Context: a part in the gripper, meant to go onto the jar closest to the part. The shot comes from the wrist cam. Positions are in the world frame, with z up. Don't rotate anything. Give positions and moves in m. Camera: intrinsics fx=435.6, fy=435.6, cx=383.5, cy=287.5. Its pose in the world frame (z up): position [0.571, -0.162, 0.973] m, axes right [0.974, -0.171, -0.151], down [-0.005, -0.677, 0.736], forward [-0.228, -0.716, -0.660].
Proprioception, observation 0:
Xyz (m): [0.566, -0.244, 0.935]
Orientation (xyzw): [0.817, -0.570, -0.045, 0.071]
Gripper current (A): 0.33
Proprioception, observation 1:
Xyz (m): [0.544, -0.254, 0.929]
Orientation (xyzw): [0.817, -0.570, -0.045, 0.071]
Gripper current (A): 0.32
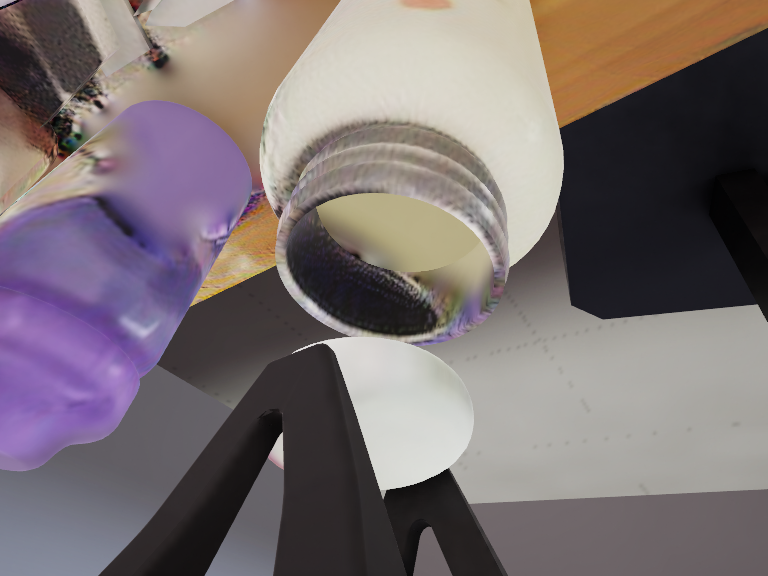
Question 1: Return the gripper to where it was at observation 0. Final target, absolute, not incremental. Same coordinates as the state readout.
[0.566, -0.244, 0.935]
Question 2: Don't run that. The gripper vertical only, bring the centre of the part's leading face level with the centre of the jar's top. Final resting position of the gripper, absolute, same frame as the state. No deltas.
[0.544, -0.254, 0.919]
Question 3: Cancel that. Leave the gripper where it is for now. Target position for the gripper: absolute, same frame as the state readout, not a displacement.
[0.544, -0.254, 0.929]
